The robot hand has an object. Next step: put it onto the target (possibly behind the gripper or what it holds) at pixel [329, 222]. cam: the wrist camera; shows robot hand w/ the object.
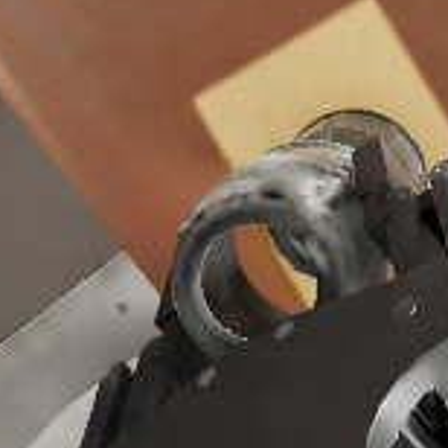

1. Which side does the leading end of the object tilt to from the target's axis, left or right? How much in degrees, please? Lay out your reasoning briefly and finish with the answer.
Leading end at (315, 237)
30 mm back along its center line: (279, 266)
If it were straight, that would be at (286, 282)
The difference has a component of 7.0 px left
At about 4.8 px/mm, that's 7.0 / 4.8 = 1.5 mm
Its tail end leans asin(1.5 / 30) = 3° that way, so its leading end points right
Final answer: 3 degrees right
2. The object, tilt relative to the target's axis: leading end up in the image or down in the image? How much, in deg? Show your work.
Leading end at (315, 237)
30 mm back along its center line: (279, 266)
If it were straight, that would be at (286, 282)
The difference has a component of 15.2 px up in the image
At about 4.64 px/mm, that's 15.2 / 4.64 = 3.3 mm
Its tail end leans asin(3.3 / 30) = 6° that way, so its leading end points down in the image
Final answer: 6 degrees down
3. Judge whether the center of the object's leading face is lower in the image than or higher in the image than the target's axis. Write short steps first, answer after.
Leading end at (315, 237), target at (329, 222)
Gap along the axis ≈ 23.7 mm
Pushed straight on, it lands at (332, 210)
Its miss has a component of 12.2 px up in the image
Scale that way ≈ 3.63 px/mm
Offset = 12.2 / 3.63 = 3.4 mm
Final answer: higher
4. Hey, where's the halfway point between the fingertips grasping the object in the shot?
(295, 238)
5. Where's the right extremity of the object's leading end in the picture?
(412, 241)
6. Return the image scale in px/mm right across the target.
3.7
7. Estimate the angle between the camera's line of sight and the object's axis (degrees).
18
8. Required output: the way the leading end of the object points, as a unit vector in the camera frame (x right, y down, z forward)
[0.16, -0.10, 0.98]
